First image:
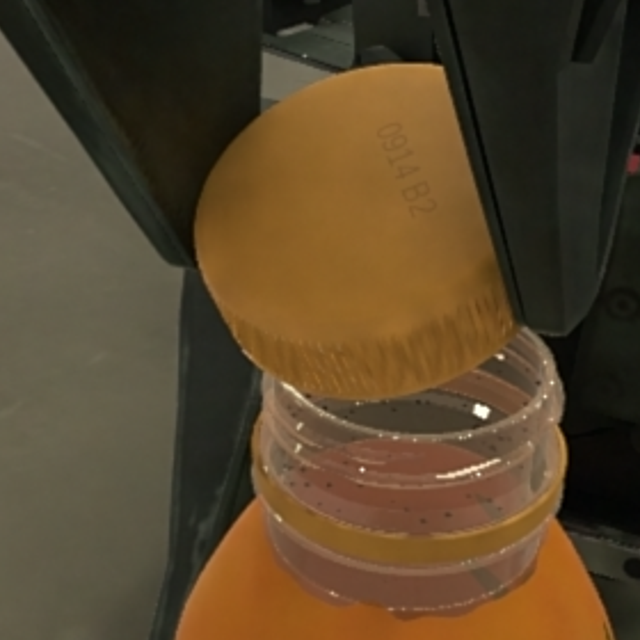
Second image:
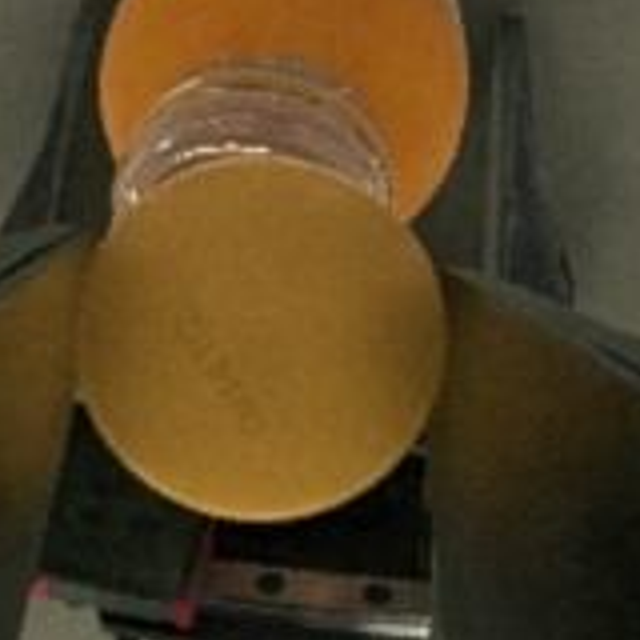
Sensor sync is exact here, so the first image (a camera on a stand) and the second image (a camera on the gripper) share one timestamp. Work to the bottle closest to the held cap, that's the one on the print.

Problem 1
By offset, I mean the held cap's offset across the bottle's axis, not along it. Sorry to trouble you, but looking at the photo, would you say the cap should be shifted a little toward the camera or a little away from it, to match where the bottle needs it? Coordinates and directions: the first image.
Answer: toward
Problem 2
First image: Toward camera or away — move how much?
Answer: 0.9 mm toward the camera.
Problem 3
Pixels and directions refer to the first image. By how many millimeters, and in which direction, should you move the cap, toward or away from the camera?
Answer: 0.9 mm toward the camera
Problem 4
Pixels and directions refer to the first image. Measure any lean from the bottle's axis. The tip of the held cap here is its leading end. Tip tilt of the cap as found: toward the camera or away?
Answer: As found, the tip is tilted 24° away from the camera.
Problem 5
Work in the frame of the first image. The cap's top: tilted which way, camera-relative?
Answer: Toward the camera.
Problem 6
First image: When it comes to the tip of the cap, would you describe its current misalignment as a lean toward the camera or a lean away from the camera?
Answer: Away
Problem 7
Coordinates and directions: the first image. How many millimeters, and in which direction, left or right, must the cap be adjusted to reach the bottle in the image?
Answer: 3.7 mm, right
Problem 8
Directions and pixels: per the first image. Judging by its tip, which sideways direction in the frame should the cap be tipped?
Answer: Left
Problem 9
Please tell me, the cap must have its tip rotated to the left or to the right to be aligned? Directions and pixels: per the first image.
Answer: To the left.
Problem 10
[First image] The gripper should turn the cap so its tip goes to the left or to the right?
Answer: So the tip goes to the left.
